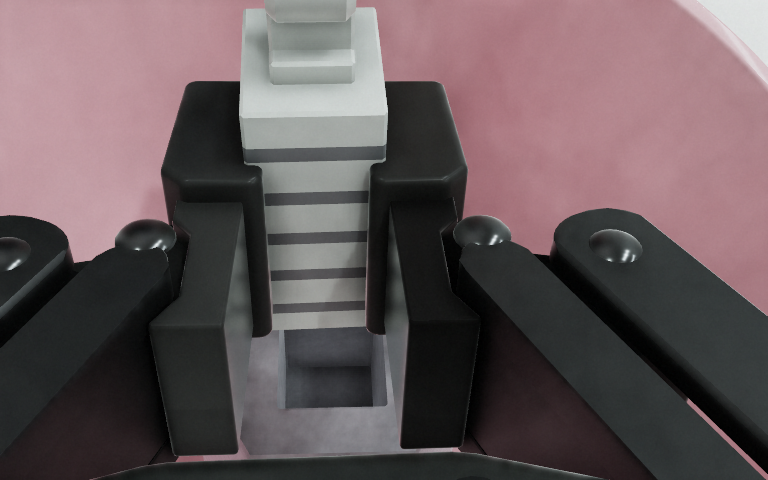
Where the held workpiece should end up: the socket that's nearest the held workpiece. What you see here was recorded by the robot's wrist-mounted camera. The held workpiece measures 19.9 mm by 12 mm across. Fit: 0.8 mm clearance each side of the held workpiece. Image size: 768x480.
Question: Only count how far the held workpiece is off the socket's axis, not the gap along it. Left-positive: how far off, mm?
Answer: 1.7 mm
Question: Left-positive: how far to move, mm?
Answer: -1.7 mm
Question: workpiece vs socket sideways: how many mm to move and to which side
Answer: 1.7 mm, right
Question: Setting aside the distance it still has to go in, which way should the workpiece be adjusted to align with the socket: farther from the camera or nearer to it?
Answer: Farther
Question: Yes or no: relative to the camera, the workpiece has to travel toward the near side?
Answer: No
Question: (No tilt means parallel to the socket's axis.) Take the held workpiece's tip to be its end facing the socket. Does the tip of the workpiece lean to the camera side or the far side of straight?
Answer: It leans to the far side, by 4.0°.
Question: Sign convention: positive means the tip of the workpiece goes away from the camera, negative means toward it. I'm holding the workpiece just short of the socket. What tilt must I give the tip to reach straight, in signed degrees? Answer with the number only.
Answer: -4.0
